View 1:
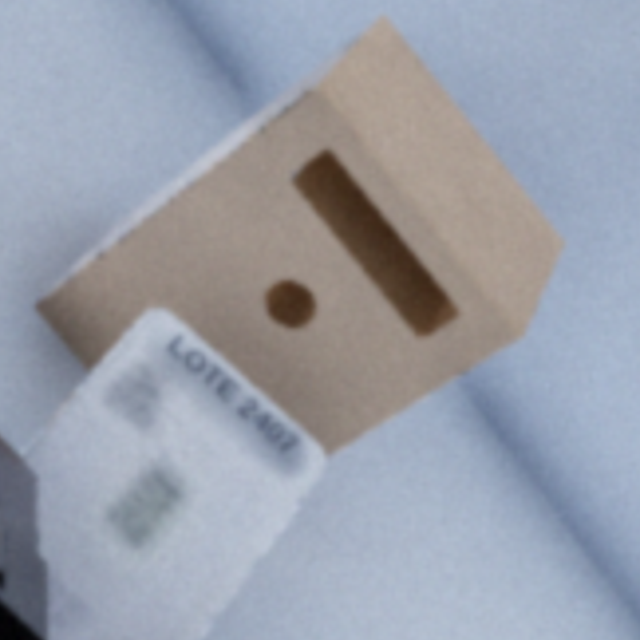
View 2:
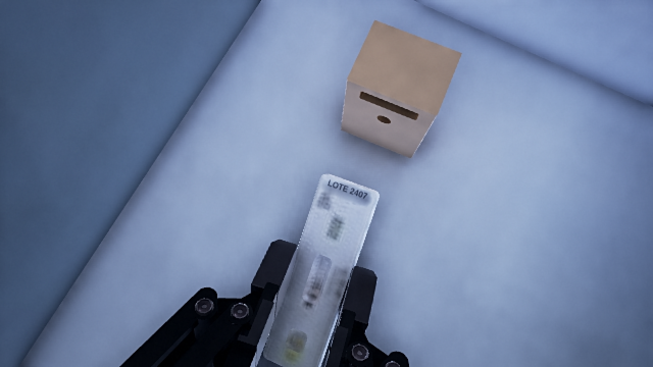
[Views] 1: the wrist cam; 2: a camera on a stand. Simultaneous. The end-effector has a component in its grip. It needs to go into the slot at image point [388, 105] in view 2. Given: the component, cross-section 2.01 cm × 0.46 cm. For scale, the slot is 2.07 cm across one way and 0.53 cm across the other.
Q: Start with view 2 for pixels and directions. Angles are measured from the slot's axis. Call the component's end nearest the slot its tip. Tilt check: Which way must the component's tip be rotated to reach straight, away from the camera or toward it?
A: The tip must be rotated 22° away from the camera.
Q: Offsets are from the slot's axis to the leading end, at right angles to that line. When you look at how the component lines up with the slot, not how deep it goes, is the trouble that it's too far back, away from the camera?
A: Yes
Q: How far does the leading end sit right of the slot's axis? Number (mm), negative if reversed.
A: -1.2
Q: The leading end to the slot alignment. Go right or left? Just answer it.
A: right
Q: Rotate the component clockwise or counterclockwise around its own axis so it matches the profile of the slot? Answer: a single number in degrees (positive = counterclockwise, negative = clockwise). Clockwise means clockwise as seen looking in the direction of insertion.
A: -10
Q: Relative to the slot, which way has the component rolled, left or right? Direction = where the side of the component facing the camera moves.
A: left
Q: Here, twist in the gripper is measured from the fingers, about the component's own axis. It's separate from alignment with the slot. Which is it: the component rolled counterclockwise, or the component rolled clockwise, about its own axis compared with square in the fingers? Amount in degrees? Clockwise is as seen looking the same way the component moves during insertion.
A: counterclockwise, 11°
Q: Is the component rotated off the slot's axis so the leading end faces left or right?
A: left
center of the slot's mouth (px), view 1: (375, 245)
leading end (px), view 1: (236, 387)
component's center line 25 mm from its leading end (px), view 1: (68, 594)
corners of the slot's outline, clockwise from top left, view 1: (287, 177), (328, 147), (462, 313), (420, 340)
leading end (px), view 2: (351, 182)
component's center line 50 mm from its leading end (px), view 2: (304, 320)
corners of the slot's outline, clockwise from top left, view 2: (360, 90), (419, 114), (415, 120), (359, 98)
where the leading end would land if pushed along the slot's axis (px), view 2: (382, 110)
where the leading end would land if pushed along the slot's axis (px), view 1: (327, 261)
